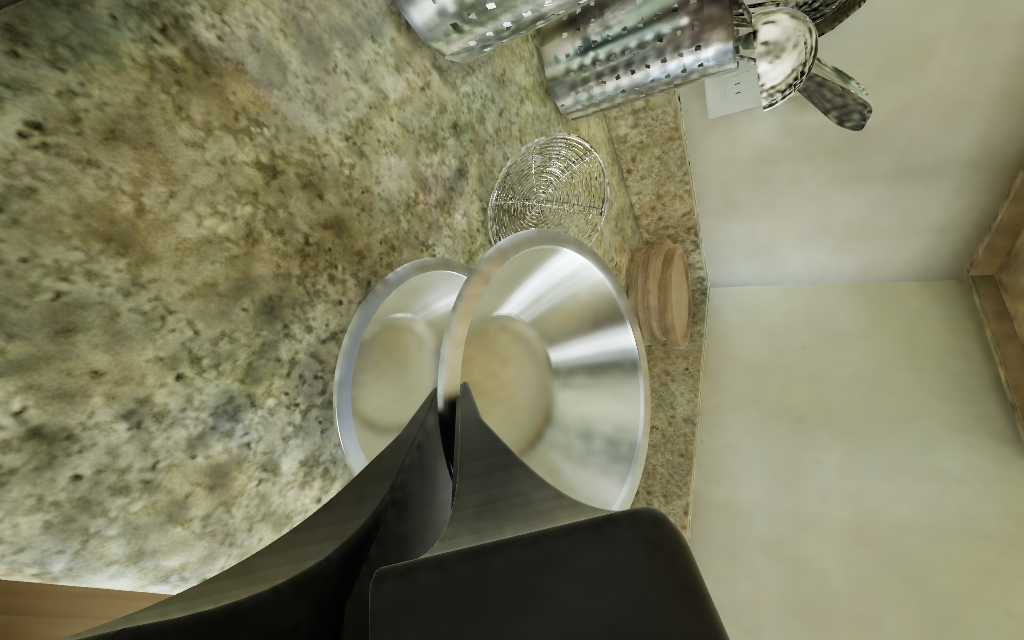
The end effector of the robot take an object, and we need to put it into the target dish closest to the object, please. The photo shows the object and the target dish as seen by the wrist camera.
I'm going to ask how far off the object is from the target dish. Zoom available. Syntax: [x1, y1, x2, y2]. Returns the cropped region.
[280, 220, 700, 640]
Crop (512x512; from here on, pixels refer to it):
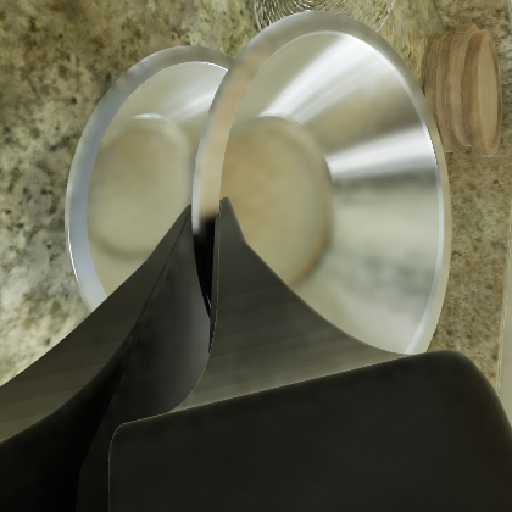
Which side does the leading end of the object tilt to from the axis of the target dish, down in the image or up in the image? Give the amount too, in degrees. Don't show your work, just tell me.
Down, 5 degrees
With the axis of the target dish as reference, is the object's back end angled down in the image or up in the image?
Up
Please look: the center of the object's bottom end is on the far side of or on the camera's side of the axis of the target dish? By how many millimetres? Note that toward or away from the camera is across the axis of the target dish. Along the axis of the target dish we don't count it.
Camera's side, 0.5 mm
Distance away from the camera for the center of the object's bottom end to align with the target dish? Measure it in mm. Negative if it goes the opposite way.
0.5
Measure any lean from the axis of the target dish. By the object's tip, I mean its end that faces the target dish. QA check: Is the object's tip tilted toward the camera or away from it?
The tip is tilted 12° away from the camera.
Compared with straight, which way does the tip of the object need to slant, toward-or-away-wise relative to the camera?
Toward the camera
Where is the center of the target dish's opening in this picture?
(207, 194)
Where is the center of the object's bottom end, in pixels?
(269, 203)
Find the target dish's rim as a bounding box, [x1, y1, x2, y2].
[87, 62, 280, 335]
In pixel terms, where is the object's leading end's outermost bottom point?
(264, 295)
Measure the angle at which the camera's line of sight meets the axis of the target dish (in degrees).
48 degrees
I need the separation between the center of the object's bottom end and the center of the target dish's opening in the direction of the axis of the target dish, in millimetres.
36.8 mm
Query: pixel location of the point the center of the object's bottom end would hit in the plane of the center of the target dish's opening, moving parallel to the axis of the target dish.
(206, 196)
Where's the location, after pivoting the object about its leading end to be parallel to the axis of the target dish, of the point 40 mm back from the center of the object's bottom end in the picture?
(354, 213)
